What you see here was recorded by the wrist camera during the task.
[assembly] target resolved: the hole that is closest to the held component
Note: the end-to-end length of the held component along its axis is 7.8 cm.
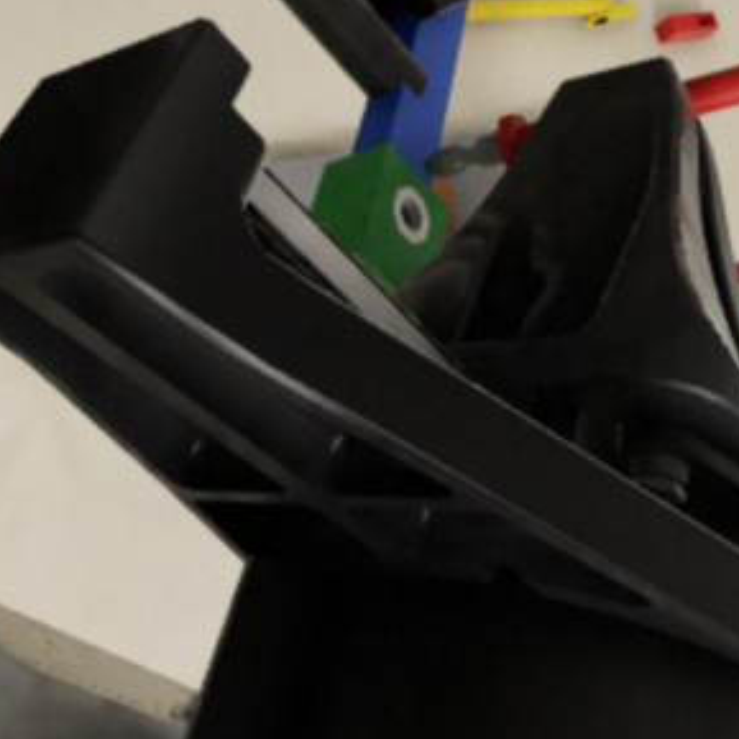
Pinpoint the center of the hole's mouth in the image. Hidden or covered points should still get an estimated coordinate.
[411, 215]
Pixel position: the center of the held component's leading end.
[427, 167]
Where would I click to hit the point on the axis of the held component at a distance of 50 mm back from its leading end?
[672, 102]
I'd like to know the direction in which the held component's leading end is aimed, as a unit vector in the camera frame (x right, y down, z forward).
[-0.84, 0.23, 0.49]
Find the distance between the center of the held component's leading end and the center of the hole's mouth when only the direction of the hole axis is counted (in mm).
3.2 mm
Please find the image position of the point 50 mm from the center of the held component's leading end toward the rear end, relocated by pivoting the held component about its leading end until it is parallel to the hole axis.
[667, 94]
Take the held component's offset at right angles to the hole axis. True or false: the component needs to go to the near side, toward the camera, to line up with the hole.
True
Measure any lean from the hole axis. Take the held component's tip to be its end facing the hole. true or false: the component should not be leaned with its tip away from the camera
false
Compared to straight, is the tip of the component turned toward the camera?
Yes
